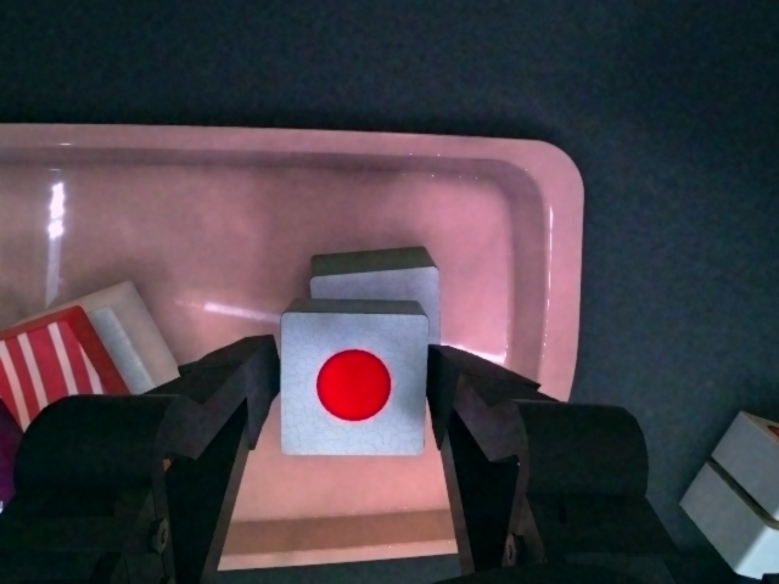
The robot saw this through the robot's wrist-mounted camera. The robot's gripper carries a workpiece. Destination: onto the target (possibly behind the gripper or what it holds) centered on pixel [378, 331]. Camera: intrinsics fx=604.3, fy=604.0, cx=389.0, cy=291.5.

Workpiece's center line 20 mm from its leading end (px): (353, 384)
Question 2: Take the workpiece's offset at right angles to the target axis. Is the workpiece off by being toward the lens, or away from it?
Away from the lens, 5.9 mm.
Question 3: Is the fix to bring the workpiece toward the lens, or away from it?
Toward the lens, 5.9 mm.
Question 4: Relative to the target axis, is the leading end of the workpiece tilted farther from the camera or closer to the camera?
Farther
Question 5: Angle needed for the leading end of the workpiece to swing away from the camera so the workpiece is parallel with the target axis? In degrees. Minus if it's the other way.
-12
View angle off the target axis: 25°
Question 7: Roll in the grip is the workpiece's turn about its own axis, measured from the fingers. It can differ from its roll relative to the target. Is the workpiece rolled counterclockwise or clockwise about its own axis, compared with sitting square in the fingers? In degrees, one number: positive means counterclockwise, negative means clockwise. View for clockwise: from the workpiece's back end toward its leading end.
0
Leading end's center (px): (354, 362)
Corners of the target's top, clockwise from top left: (307, 276), (440, 265), (442, 382), (320, 394)
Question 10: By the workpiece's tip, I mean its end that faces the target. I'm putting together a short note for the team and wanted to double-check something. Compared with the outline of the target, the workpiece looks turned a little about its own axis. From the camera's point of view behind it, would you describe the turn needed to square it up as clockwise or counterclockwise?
Counterclockwise
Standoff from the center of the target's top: 5.1 mm
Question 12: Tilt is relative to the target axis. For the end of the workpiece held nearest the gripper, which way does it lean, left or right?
left
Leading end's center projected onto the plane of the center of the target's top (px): (353, 354)
